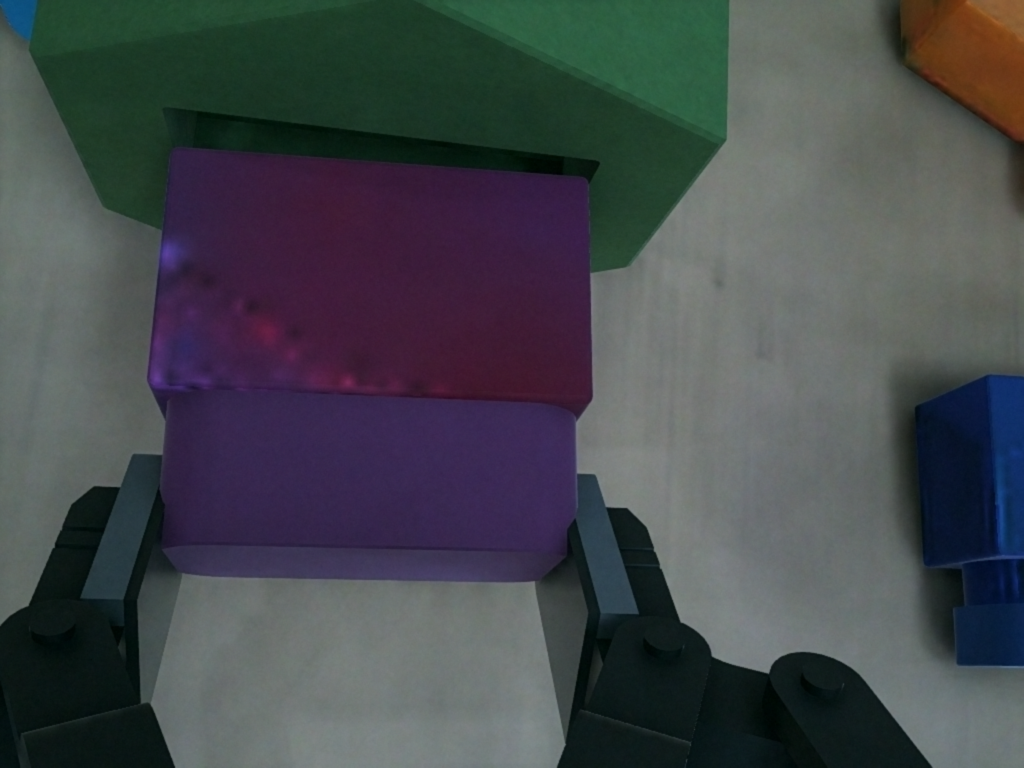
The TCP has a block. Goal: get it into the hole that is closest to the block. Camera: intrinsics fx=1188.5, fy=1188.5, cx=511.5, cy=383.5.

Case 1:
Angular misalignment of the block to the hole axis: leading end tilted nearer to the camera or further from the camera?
further
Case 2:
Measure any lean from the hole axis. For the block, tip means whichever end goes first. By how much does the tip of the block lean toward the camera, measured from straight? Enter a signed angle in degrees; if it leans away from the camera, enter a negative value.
-5°
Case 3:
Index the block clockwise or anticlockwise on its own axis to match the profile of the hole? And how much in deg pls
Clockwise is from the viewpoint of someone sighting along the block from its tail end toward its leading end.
clockwise, 1°
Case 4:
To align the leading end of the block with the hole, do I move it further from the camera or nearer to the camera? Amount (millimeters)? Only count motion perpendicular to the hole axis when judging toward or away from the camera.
0 mm
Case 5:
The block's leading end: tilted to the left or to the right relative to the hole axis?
left
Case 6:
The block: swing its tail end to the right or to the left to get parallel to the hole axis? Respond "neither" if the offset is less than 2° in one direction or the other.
left
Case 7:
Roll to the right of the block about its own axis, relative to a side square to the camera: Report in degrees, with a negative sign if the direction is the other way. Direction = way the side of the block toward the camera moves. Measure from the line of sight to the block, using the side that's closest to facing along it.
+2
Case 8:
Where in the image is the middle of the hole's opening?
(381, 180)
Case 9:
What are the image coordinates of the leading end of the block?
(380, 205)
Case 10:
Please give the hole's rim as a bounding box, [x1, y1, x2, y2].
[161, 106, 601, 239]
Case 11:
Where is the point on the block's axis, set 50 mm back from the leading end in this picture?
(369, 512)
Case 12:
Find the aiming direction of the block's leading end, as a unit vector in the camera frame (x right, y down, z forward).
[0.00, -0.95, 0.31]
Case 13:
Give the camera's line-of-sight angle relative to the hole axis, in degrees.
67°
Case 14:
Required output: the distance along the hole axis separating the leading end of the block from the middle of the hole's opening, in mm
4 mm
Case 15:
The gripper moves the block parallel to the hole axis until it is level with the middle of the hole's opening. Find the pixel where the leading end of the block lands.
(382, 181)
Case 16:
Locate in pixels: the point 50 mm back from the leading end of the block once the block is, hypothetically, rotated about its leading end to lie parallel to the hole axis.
(351, 515)
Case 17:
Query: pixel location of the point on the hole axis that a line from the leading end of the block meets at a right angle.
(379, 205)
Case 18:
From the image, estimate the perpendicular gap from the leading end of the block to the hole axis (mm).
0 mm
